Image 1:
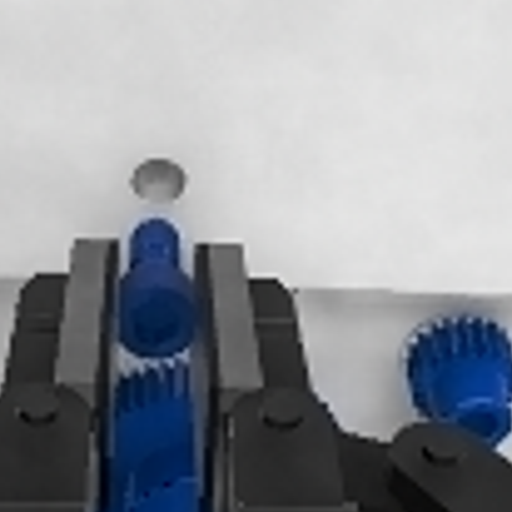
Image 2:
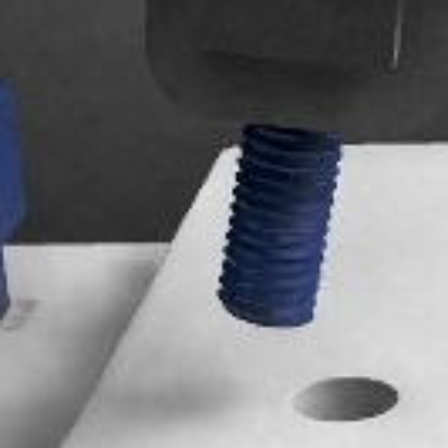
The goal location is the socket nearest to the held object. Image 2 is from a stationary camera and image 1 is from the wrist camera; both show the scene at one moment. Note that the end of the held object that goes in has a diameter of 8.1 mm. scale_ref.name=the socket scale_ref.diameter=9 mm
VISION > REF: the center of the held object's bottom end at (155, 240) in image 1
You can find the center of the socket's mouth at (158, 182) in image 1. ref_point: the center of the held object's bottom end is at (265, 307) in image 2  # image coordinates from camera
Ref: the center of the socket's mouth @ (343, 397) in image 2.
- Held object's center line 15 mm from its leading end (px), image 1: (155, 282)
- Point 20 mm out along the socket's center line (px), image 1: (155, 256)
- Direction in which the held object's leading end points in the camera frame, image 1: [-0.05, -0.47, 0.88]
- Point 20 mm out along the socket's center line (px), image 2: (330, 169)
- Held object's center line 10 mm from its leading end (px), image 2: (283, 195)
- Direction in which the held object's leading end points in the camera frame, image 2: [-0.19, 0.88, 0.44]
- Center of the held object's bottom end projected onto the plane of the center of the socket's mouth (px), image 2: (271, 397)
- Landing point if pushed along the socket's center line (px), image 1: (156, 211)
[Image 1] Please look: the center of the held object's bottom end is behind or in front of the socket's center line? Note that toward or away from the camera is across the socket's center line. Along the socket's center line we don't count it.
Behind
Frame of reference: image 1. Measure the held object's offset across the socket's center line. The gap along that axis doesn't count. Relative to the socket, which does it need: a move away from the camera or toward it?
toward
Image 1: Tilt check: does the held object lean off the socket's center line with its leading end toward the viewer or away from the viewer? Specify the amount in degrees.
13° away
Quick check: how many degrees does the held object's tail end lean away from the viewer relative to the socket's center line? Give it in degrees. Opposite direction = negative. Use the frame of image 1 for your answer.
-13
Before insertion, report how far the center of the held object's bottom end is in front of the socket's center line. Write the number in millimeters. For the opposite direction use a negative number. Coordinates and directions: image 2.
-1
